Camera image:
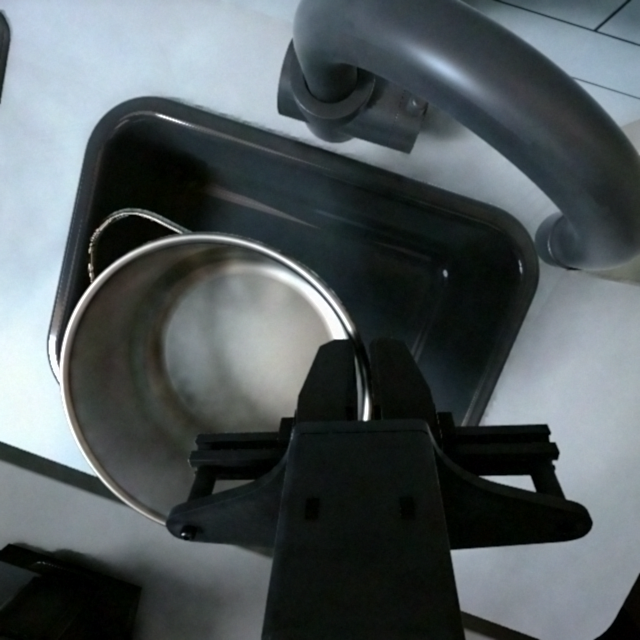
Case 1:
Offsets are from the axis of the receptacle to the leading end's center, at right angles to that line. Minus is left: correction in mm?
8 mm
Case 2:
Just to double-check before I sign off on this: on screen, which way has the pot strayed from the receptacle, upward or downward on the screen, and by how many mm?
Downward, 14 mm
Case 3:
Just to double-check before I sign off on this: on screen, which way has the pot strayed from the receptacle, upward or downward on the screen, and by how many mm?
Downward, 14 mm
